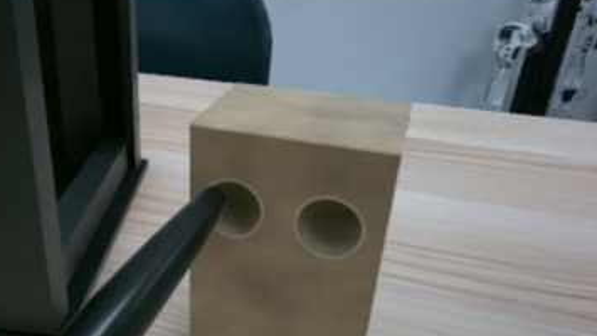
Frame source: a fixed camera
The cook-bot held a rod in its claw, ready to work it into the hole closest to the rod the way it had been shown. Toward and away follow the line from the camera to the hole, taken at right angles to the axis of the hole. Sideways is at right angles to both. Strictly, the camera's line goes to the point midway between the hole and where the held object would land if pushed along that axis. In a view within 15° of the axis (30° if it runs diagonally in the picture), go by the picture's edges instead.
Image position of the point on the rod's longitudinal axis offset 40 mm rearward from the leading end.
(145, 285)

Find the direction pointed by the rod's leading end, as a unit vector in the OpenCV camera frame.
[0.42, -0.42, 0.80]

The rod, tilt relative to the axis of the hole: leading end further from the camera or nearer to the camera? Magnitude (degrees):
0 degrees

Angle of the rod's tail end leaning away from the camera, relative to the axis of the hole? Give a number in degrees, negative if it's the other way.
0

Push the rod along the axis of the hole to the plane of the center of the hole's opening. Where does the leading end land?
(225, 185)

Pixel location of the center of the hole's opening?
(231, 209)

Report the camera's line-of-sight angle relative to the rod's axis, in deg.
34 degrees

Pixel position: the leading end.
(217, 196)

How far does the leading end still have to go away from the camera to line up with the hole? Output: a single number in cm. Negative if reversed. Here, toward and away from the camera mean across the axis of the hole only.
0.5

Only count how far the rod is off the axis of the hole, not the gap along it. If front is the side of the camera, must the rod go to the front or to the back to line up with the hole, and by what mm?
To the back, 5 mm.

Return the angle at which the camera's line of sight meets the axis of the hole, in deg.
34 degrees

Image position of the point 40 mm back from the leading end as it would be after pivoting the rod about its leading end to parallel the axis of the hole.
(145, 285)

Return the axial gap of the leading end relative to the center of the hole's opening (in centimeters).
0.6 cm
